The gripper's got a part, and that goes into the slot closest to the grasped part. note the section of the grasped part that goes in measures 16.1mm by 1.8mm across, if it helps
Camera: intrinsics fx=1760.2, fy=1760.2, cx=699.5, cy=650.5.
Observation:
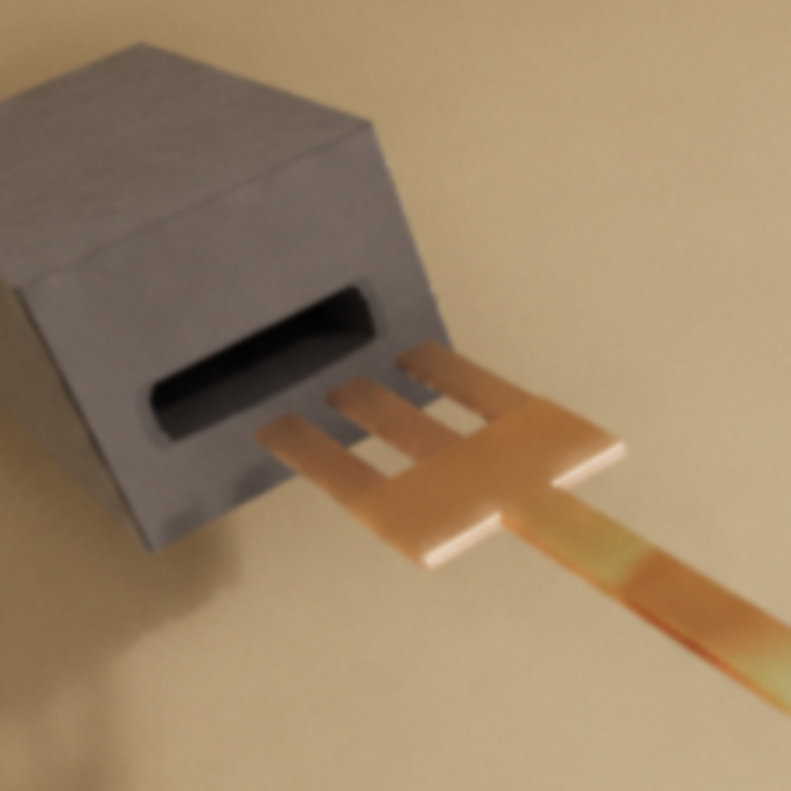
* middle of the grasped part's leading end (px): [343, 388]
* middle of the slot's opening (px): [265, 364]
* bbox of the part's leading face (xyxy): [250, 335, 432, 443]
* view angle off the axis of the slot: 26°
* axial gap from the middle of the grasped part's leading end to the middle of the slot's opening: 0.0131 m
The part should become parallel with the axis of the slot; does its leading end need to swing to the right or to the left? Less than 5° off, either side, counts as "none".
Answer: none
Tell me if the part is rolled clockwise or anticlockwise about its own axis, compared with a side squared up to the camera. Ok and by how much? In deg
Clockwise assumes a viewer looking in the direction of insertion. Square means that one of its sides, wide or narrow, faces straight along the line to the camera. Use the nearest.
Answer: clockwise, 34°
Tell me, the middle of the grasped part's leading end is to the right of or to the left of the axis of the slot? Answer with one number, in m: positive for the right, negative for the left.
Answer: 0.0010
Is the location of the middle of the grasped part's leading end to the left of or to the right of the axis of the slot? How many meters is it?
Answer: right, 0.0010 m
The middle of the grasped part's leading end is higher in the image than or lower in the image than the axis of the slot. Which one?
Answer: higher
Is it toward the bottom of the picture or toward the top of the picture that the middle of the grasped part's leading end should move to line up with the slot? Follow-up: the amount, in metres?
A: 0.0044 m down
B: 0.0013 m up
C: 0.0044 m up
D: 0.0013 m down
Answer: D
